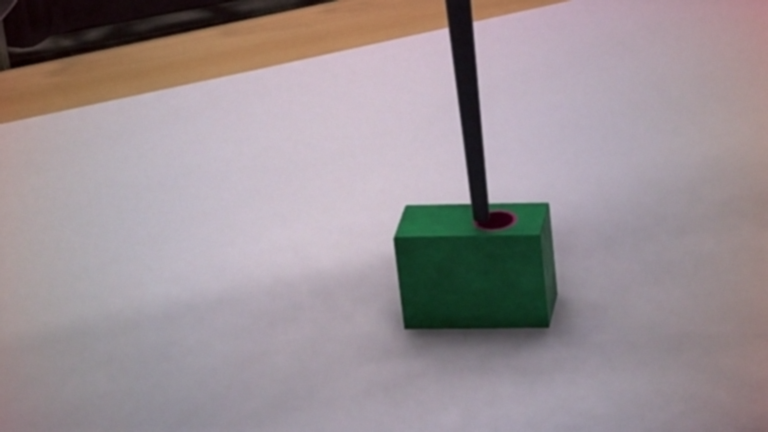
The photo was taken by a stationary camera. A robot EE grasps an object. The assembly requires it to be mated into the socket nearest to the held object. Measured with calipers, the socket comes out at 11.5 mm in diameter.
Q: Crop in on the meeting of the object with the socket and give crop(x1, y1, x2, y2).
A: crop(420, 150, 540, 270)
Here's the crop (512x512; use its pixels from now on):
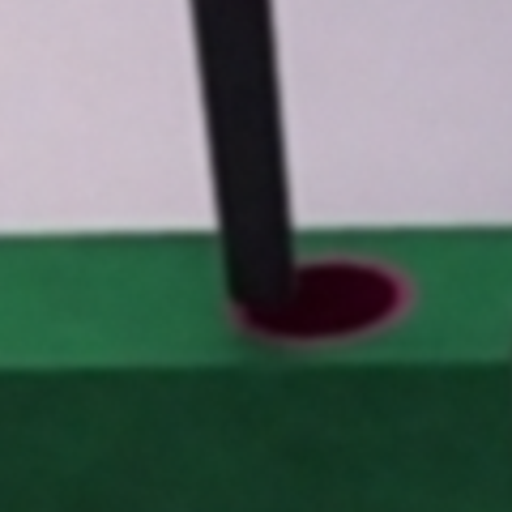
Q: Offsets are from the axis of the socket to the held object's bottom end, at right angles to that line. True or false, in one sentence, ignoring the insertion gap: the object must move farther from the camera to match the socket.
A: True, it must move farther from the camera.
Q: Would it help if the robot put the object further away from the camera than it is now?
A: Yes
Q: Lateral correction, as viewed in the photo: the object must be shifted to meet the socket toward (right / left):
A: Right
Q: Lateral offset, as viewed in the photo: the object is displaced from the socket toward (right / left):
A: Left
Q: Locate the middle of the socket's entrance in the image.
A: [320, 300]
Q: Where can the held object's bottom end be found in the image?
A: [263, 300]
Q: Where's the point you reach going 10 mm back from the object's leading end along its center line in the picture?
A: [250, 179]
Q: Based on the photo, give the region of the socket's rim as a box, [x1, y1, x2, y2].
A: [243, 264, 398, 336]
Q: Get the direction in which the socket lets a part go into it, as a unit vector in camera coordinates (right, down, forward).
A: [0.11, 0.89, 0.45]
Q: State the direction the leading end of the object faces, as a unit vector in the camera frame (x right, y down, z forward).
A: [0.11, 0.88, 0.46]
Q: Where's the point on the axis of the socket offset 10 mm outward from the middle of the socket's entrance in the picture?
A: [308, 179]
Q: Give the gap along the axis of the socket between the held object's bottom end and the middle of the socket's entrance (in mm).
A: 1.7
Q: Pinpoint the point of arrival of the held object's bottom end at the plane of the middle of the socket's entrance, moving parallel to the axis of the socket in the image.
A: [265, 321]
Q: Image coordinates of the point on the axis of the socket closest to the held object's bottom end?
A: [318, 279]
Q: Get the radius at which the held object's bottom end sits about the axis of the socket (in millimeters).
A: 4.9
